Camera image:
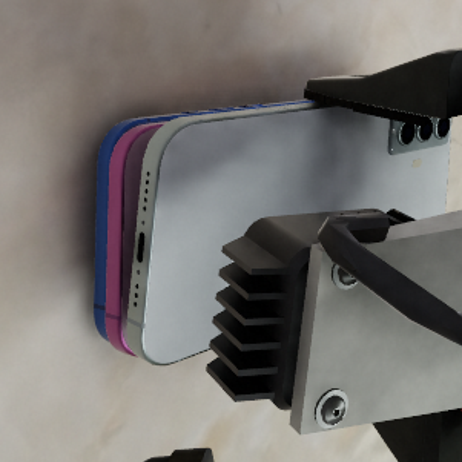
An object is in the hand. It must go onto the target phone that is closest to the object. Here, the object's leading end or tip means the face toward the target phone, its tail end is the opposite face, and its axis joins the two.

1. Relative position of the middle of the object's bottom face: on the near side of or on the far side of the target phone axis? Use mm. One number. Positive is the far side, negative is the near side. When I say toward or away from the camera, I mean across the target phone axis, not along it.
-9.2

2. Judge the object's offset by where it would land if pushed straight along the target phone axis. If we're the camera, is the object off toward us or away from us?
toward us

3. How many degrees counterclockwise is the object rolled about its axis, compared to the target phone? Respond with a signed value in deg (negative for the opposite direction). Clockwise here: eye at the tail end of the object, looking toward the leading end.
0

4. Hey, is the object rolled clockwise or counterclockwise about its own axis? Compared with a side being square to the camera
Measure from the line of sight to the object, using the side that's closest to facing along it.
counterclockwise

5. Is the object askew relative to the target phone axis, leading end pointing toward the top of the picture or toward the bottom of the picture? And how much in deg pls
7 deg up

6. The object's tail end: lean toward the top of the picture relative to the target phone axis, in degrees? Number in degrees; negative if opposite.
-7
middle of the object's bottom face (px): [311, 201]
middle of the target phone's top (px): [294, 206]
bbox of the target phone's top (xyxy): [117, 95, 418, 371]
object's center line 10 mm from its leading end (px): [331, 207]
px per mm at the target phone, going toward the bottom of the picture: 2.8
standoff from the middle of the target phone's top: 17.4 mm
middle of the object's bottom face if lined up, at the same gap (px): [327, 210]
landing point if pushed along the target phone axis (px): [277, 197]
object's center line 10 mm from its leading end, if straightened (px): [331, 203]
